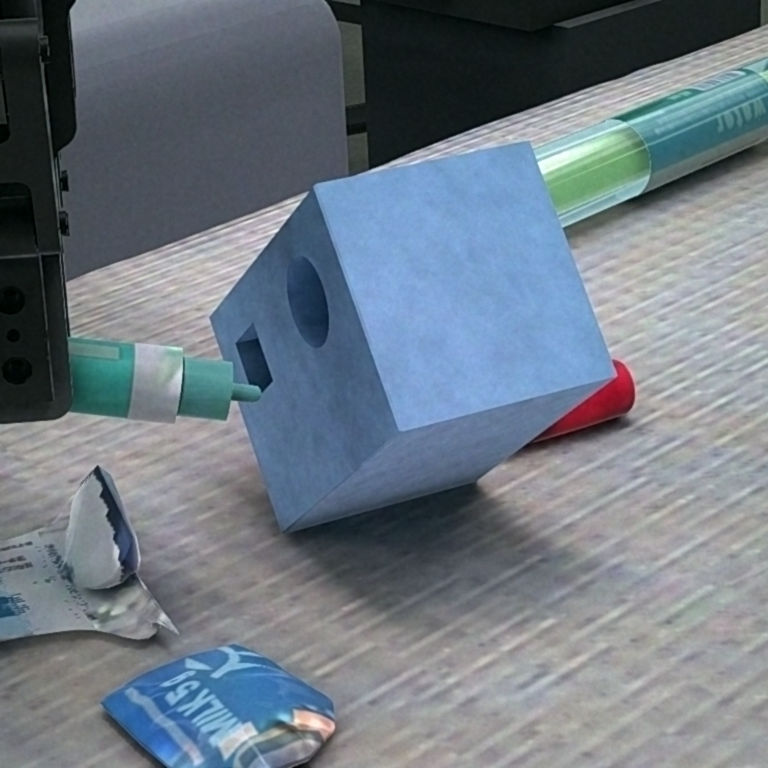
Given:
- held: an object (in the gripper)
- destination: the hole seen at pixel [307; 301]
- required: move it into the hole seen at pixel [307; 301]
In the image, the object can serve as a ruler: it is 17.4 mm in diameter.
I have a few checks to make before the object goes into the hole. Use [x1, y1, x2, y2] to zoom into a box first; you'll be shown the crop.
[0, 150, 420, 570]
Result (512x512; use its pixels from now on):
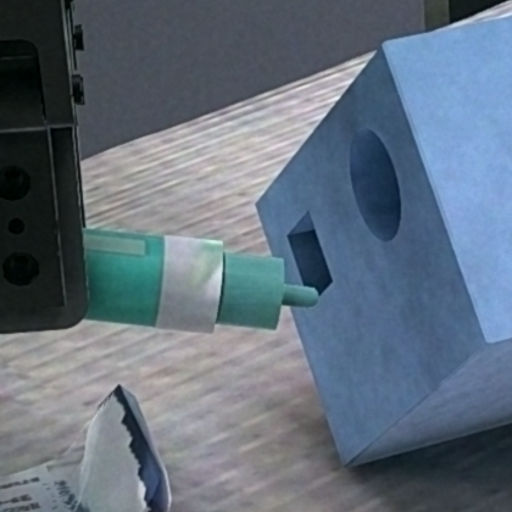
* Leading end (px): (319, 298)
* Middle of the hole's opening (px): (374, 185)
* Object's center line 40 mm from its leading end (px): (104, 275)
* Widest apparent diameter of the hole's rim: 117 px
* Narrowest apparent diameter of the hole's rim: 46 px
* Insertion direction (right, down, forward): [0.88, -0.22, 0.41]
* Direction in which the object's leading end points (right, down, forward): [0.98, 0.11, 0.19]
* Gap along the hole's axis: 18.0 mm
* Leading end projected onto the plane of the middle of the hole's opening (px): (405, 277)
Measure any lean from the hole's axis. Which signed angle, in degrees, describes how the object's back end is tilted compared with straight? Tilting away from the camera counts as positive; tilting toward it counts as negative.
+14°
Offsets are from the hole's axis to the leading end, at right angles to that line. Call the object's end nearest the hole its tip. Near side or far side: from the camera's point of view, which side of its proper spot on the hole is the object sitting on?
Near side
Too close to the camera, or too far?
Too close.
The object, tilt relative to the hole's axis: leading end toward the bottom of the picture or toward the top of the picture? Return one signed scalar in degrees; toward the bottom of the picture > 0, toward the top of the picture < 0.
+19
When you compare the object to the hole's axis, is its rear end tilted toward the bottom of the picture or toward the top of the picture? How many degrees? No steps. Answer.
Up, 19°
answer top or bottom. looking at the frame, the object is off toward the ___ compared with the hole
bottom
